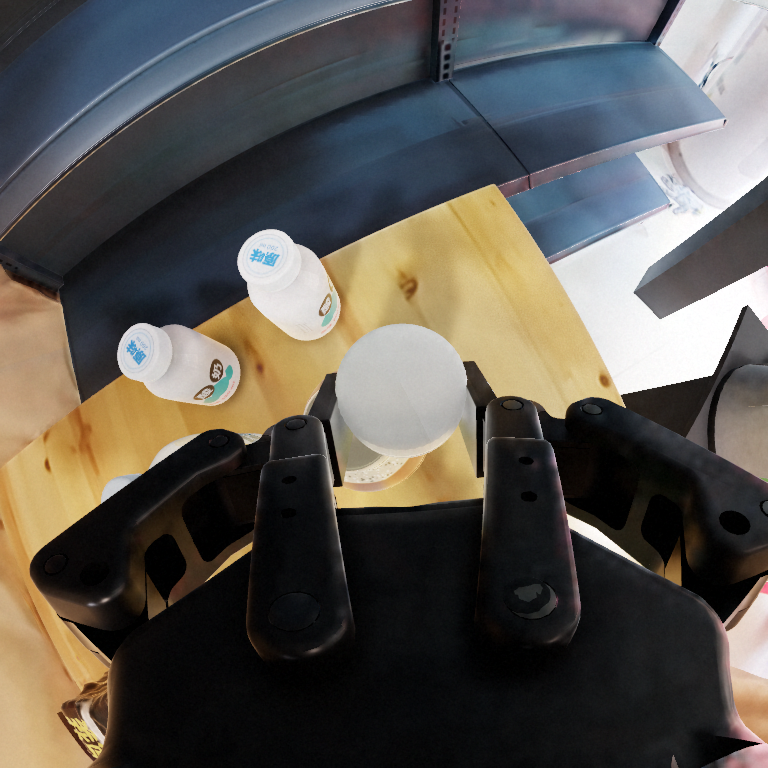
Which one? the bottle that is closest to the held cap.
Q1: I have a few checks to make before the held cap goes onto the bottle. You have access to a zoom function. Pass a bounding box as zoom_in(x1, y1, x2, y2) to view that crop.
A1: zoom_in(230, 260, 530, 560)
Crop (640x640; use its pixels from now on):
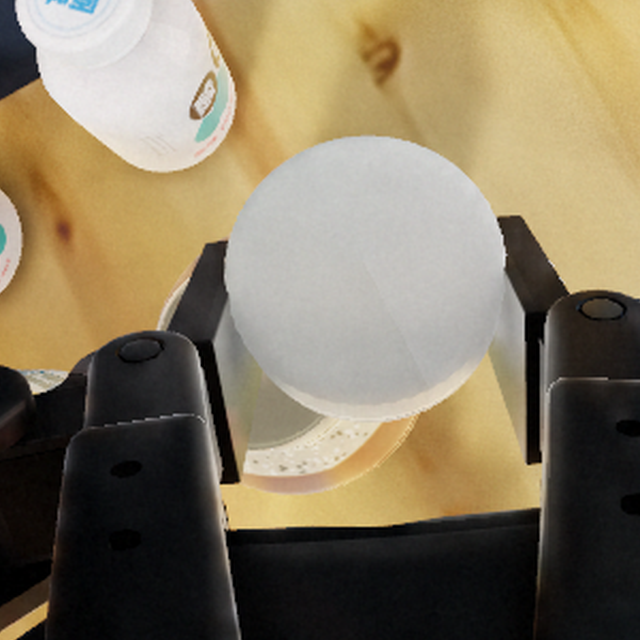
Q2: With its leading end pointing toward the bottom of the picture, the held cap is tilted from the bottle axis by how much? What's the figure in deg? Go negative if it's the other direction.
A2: +11.4
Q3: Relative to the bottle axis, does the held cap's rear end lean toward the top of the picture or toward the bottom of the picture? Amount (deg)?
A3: 11.4° up
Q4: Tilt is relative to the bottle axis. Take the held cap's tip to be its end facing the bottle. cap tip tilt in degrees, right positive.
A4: 2.5
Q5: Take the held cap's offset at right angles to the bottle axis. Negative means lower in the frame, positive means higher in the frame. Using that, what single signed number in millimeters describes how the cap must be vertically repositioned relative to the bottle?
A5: -8.9 mm
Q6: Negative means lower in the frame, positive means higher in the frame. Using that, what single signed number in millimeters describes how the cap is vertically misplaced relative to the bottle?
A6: +8.9 mm
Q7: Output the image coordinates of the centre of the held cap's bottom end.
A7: [370, 294]
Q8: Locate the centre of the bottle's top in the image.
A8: [251, 353]
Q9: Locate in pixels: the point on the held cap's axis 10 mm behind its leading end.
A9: [366, 274]
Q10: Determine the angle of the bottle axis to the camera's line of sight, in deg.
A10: 8.7
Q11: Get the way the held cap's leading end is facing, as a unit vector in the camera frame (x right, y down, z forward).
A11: [0.10, 0.31, 0.94]
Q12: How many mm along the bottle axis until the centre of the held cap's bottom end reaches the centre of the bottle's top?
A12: Hard to tell when looking along the axis: roughly 0 to 11 mm. A look from the side would settle it.
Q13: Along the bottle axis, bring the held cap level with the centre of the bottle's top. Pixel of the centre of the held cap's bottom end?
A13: [370, 297]
